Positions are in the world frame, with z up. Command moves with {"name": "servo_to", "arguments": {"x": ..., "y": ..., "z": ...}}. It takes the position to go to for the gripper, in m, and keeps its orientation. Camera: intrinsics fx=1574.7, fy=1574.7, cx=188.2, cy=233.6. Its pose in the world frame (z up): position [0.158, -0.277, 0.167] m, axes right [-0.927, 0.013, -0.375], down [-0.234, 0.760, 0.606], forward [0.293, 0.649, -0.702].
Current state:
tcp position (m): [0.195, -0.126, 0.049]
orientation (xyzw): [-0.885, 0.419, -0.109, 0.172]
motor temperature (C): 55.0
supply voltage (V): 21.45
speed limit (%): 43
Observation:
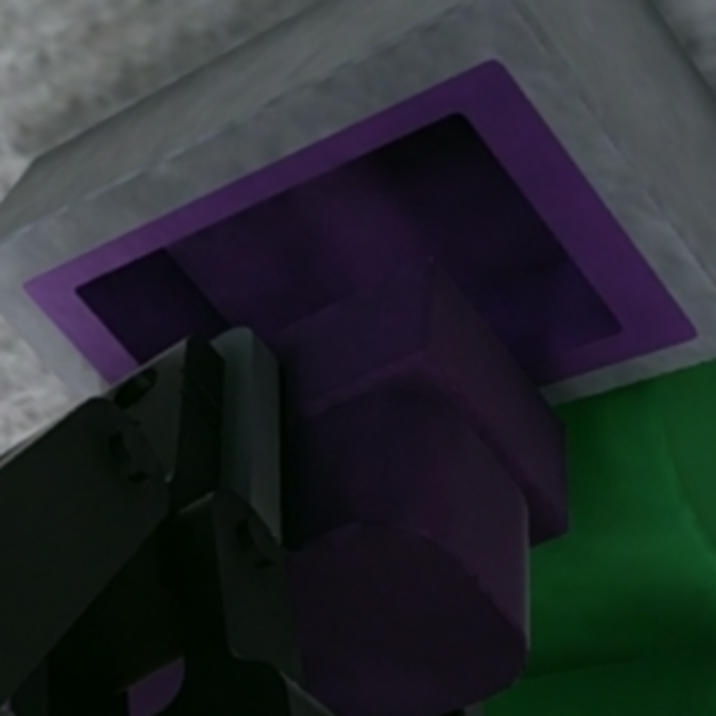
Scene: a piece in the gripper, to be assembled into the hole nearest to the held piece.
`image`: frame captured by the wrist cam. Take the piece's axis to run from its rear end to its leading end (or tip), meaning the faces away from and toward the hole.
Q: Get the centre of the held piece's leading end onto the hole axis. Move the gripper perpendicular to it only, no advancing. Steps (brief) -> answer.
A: Now at [0.195, -0.126, 0.049]
Move by [-0.001, -0.016, 0.000]
x: 0.195 - 0.001 = 0.194
y: -0.126 - 0.016 = -0.142
z: 0.049 + 0.000 = 0.049
Answer: {"name": "servo_to", "arguments": {"x": 0.194, "y": -0.142, "z": 0.049}}
